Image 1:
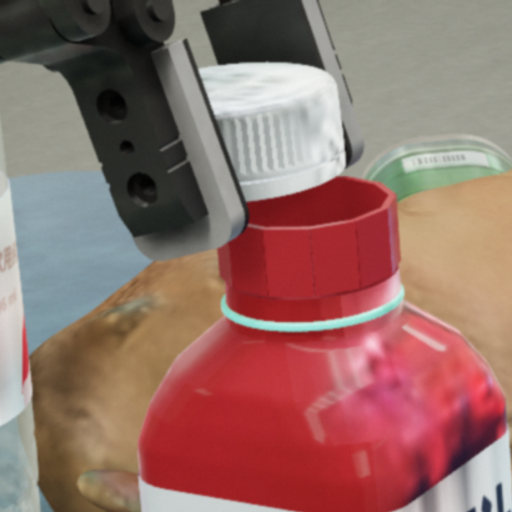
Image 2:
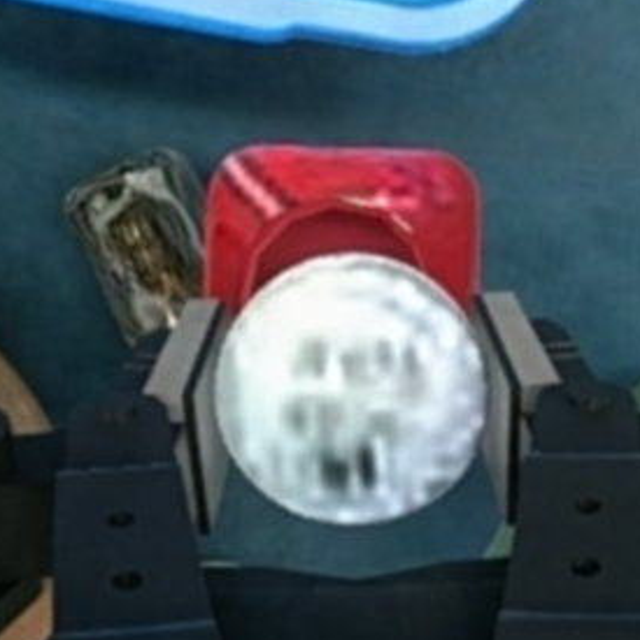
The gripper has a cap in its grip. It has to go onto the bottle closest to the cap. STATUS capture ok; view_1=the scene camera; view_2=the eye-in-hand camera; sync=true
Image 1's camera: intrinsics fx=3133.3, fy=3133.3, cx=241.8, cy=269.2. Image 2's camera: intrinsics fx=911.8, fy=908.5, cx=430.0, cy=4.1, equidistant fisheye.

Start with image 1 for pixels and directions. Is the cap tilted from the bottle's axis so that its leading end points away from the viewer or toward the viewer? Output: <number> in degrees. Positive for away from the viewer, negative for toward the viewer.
-1
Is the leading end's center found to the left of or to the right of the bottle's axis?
Left
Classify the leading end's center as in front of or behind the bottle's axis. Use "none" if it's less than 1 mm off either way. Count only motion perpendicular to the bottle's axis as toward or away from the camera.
Behind
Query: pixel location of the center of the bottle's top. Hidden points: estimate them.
[305, 202]
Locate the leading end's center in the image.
[240, 172]
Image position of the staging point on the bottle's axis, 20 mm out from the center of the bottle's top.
[297, 99]
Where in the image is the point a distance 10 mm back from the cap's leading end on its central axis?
[235, 121]
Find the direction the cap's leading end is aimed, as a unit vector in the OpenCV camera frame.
[0.10, 0.95, 0.30]
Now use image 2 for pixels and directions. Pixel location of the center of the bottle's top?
[336, 300]
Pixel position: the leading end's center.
[353, 377]
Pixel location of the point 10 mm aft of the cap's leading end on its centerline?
[352, 390]
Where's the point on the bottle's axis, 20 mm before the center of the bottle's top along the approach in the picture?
[331, 311]
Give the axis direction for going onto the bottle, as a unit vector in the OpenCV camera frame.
[-0.07, 0.24, 0.97]
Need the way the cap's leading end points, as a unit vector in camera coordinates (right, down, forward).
[-0.07, 0.22, 0.97]
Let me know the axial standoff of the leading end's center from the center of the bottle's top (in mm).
5.6
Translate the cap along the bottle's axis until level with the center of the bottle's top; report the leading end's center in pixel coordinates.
[353, 372]
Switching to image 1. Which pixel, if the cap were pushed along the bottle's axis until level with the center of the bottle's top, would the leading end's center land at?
[242, 201]
